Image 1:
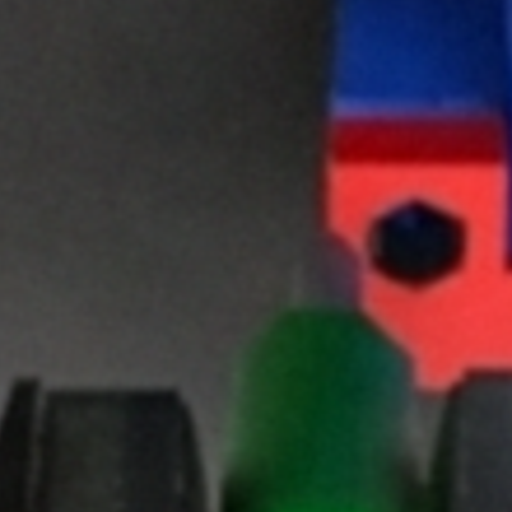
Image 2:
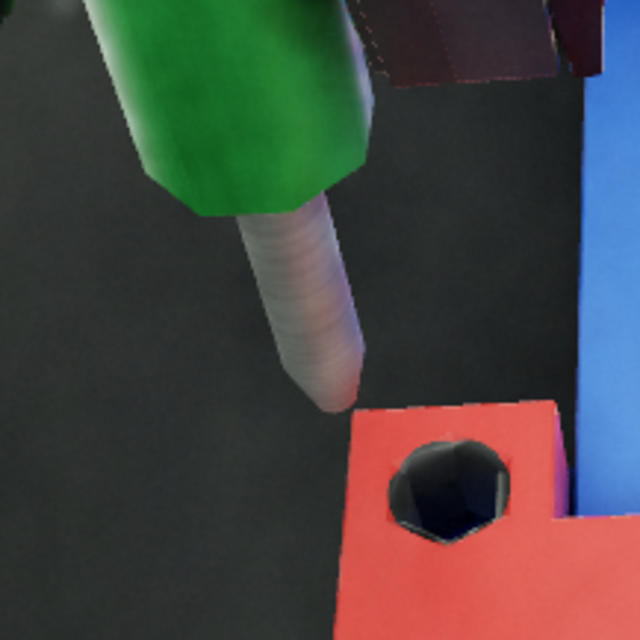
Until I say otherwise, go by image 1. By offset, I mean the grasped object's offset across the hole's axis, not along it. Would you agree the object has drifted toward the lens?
Yes

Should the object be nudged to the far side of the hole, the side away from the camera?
Yes

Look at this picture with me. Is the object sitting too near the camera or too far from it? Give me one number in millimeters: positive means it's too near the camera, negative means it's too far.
+3.7 mm

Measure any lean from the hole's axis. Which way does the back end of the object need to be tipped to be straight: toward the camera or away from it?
The back end needs to be tipped away from the camera.

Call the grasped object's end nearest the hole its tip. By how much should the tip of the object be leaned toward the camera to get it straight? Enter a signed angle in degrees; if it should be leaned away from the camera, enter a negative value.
4°

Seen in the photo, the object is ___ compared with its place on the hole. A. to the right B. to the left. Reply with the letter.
B

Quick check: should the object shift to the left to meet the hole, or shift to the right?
It should shift to the right.

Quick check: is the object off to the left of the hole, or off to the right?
It's off to the left.
